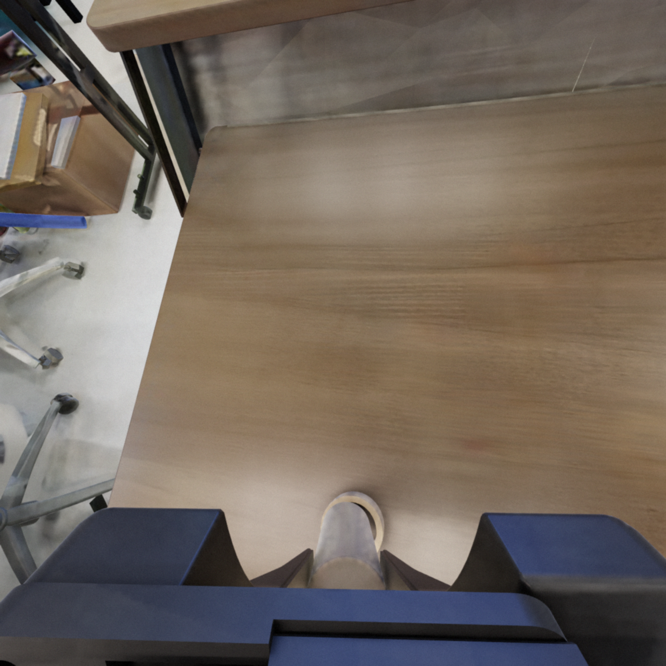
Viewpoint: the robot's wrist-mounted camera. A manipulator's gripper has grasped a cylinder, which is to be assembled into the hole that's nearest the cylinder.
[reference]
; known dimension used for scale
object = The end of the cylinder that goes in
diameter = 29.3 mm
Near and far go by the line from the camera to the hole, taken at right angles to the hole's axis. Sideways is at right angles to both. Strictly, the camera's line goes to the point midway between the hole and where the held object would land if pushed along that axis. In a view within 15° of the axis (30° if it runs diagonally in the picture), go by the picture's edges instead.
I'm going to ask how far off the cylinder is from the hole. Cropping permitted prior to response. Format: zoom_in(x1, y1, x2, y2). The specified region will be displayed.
zoom_in(210, 470, 380, 640)
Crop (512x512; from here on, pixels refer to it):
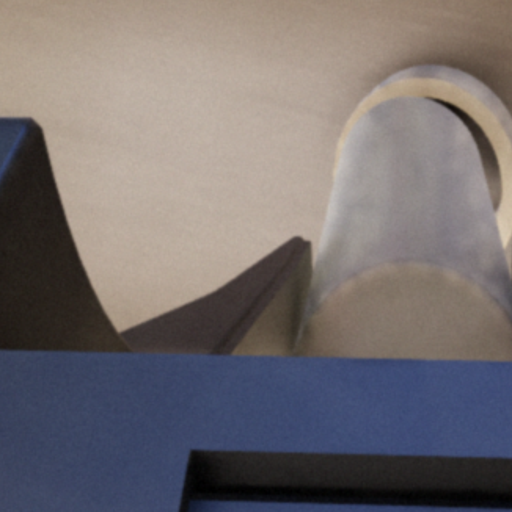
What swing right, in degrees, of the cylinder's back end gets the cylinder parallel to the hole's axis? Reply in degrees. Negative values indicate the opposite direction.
-9
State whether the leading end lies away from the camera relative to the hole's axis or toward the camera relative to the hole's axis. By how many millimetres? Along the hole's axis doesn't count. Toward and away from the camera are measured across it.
toward, 3.3 mm
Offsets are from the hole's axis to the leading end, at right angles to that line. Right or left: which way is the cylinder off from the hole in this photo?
It's off to the left.
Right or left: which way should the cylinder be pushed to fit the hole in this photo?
It should be pushed to the right.
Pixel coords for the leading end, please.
[410, 174]
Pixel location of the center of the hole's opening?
[424, 180]
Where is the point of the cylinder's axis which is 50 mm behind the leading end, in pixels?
[412, 273]
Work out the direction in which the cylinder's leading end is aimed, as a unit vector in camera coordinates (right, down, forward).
[0.03, 0.27, 0.96]
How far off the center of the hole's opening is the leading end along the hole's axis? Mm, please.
12.5 mm
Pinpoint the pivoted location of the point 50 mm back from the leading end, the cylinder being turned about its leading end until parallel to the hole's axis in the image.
[354, 269]
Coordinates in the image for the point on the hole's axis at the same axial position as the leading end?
[415, 199]
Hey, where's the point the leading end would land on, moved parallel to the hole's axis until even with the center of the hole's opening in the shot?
[420, 157]
